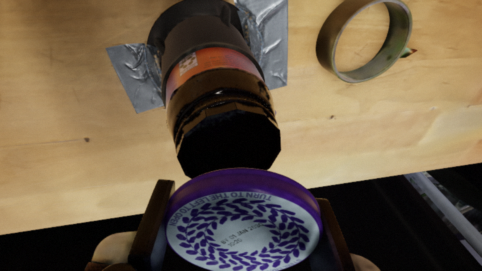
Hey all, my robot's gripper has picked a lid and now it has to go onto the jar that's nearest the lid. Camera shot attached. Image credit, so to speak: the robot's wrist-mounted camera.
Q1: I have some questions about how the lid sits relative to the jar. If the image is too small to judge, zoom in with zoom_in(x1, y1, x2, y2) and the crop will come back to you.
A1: zoom_in(90, 11, 350, 271)
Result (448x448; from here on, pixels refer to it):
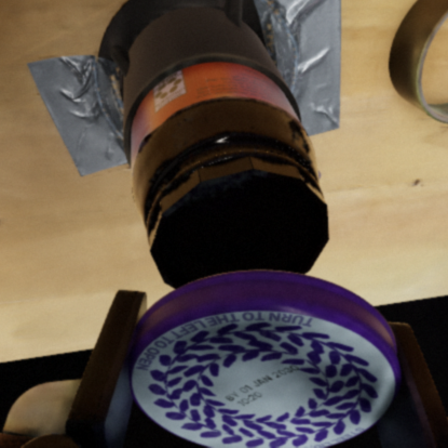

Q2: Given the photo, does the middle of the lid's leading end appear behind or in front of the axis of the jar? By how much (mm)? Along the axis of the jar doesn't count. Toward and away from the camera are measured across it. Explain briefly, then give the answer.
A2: Leading end at [263, 360], jar at [243, 245]
Gap along the axis ≈ 42.1 mm
Pushed straight on, it lands at [235, 246]
Its miss has a component of 1.1 px toward the viewer
Scale that way ≈ 2.15 px/mm
Offset = 1.1 / 2.15 = 0.5 mm
=> in front, 0.5 mm

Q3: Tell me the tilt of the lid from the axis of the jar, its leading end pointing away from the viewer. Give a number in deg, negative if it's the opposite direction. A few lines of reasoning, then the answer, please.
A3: Leading end at [263, 360]
10 mm back along its center line: [262, 398]
If it were straight, that would be at [272, 398]
The difference has a component of 1.6 px toward the viewer
At about 1.97 px/mm, that's 1.6 / 1.97 = 0.8 mm
Its back end leans asin(0.8 / 10) = 5° that way, so its leading end points away from the viewer
=> 5

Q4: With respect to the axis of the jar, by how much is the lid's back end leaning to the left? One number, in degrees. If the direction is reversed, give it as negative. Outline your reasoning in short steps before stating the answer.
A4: Leading end at [263, 360]
10 mm back along its center line: [262, 398]
If it were straight, that would be at [272, 398]
The difference has a component of 9.5 px to the left
At about 4.23 px/mm, that's 9.5 / 4.23 = 2.2 mm
Its back end leans asin(2.2 / 10) = 13° that way, so its leading end points to the right
=> 13

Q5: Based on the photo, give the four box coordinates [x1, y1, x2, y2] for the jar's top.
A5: [150, 169, 329, 303]

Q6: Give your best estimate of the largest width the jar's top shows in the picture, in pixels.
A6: 181 px

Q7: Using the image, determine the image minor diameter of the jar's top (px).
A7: 128 px

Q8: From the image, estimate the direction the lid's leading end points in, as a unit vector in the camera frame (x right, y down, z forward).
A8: [0.02, -0.61, 0.79]
